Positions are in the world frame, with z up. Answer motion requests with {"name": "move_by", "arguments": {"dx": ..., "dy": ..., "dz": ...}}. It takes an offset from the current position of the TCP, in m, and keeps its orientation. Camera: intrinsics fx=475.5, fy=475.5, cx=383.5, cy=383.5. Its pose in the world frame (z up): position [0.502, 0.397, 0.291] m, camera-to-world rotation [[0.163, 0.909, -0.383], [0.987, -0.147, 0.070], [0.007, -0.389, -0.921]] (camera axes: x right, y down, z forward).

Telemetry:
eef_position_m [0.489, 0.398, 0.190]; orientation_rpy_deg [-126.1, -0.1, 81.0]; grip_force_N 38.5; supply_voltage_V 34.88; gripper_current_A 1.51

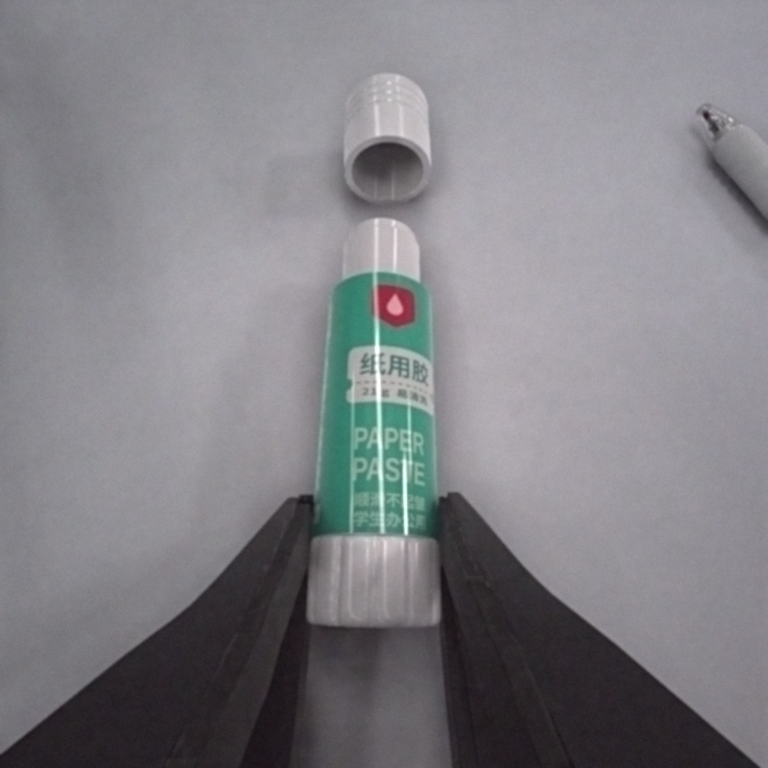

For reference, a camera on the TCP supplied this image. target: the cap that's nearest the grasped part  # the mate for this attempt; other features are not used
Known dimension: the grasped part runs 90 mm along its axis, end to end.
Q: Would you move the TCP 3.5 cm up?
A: {"name": "move_by", "arguments": {"dx": 0.000, "dy": 0.000, "dz": 0.035}}

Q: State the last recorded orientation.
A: [-126.1, -0.1, 81.0]

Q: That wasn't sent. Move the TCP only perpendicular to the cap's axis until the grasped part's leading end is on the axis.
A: {"name": "move_by", "arguments": {"dx": 0.000, "dy": 0.002, "dz": -0.002}}
